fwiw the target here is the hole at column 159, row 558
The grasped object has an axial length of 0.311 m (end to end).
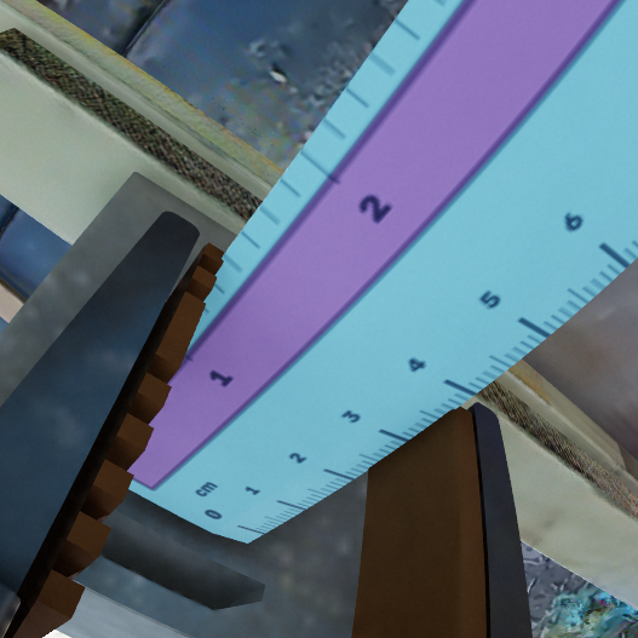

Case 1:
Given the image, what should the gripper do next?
Tilt the grasped object's rear end 2 deg up in the image and 4 deg away from the camera, pivoting on its leading end. Shift the grasped object 6.0 mm down in the image and 4.8 mm towards the camera. Then push it straight in.
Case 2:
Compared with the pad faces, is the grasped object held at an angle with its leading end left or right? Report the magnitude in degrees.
0 deg
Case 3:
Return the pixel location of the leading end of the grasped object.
[163, 501]
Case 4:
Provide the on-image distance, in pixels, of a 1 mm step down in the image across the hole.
6.9
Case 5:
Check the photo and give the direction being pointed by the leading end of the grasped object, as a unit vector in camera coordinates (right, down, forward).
[-0.44, 0.65, 0.62]
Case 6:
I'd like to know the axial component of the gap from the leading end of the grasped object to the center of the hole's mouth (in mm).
3.4
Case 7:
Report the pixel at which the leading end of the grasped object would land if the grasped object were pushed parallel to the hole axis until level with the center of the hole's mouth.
[153, 511]
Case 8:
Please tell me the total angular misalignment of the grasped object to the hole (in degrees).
5
